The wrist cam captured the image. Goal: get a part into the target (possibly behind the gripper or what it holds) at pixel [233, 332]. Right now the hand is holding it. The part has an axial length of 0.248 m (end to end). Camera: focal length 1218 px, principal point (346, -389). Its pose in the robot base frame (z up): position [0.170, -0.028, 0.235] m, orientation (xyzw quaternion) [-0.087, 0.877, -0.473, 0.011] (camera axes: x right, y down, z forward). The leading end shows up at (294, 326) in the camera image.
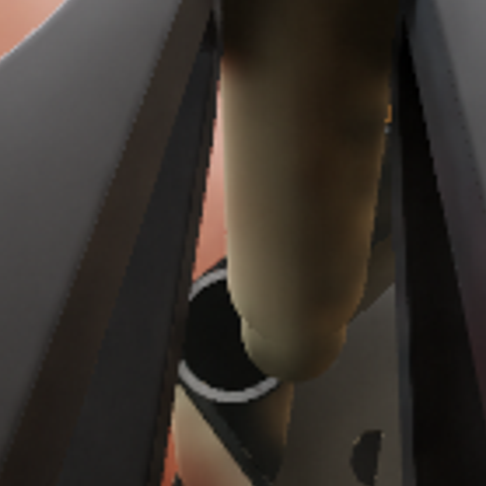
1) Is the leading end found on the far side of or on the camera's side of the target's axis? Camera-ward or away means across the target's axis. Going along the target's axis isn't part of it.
camera's side
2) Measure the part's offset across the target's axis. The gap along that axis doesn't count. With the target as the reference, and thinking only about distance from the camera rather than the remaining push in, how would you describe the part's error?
Closer to the camera than the target
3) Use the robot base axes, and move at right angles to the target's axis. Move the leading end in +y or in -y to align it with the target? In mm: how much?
-y, 0.4 mm
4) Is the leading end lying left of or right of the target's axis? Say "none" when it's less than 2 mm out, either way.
right
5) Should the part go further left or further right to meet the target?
left
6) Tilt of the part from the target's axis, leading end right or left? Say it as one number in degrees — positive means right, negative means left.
+1.0
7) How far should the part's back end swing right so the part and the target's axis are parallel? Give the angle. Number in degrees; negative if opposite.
+1.0
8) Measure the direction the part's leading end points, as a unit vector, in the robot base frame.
[0.00, -0.11, -0.99]
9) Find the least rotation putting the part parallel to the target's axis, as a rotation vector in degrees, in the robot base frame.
[6, 0, 0]
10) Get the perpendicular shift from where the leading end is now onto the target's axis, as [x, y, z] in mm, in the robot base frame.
[8.1, -0.4, 0.0]
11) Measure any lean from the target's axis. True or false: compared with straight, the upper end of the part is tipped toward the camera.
True
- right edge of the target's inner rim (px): (286, 334)
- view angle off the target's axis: 25.8°
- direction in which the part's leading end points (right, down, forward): [-0.05, 0.77, 0.64]
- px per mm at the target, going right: 7.5
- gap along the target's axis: 5.7 mm
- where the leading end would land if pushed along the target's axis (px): (292, 348)
